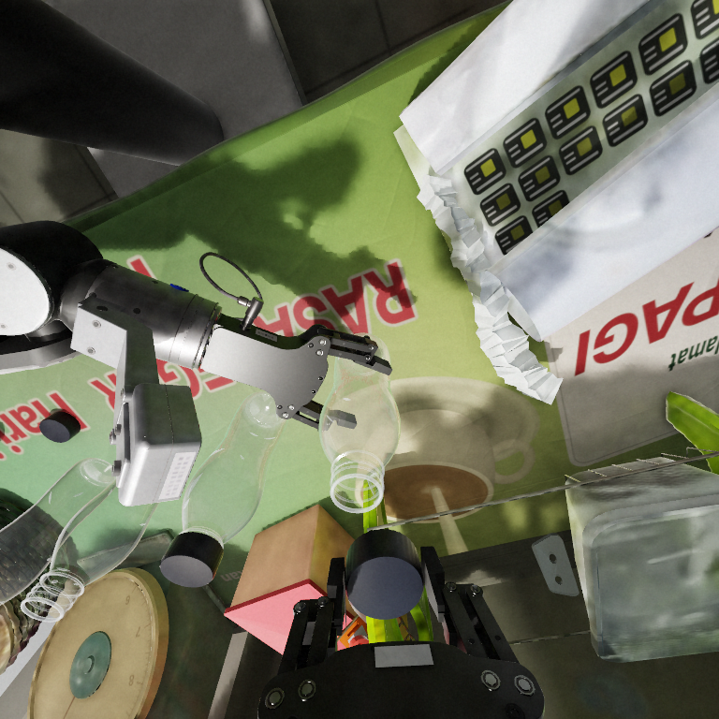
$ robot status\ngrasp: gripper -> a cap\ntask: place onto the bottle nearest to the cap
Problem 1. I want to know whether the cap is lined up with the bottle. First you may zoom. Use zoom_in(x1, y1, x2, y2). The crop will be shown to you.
zoom_in(280, 460, 460, 640)
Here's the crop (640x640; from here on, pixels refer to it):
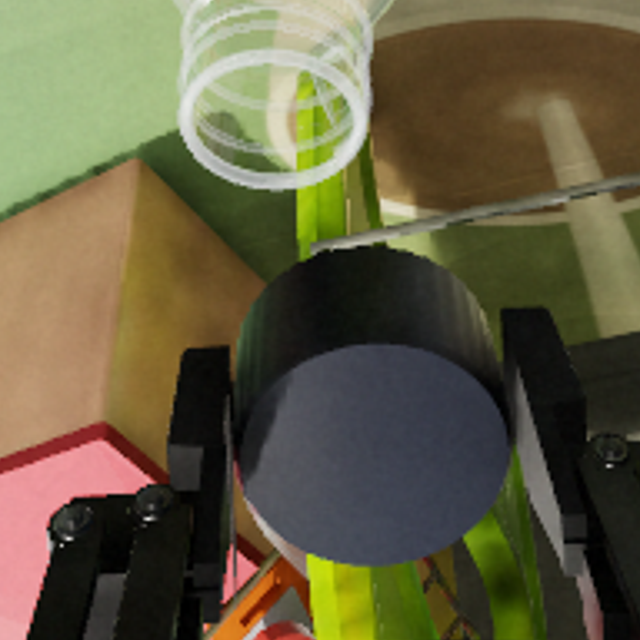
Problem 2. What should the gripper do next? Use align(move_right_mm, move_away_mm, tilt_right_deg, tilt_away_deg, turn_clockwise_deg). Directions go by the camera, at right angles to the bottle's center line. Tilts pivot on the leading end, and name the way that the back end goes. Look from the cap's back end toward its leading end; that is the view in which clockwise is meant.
align(-14.9, -15.1, -2, 14, 0)
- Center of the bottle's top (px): (273, 126)
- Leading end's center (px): (364, 355)
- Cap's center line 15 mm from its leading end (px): (372, 440)
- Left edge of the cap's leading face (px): (235, 358)
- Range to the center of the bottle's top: 21.9 cm
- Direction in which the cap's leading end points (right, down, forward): [-0.02, -0.20, 0.98]
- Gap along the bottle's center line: 30.9 mm
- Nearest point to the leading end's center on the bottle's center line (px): (267, 291)
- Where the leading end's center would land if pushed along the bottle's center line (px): (357, 187)
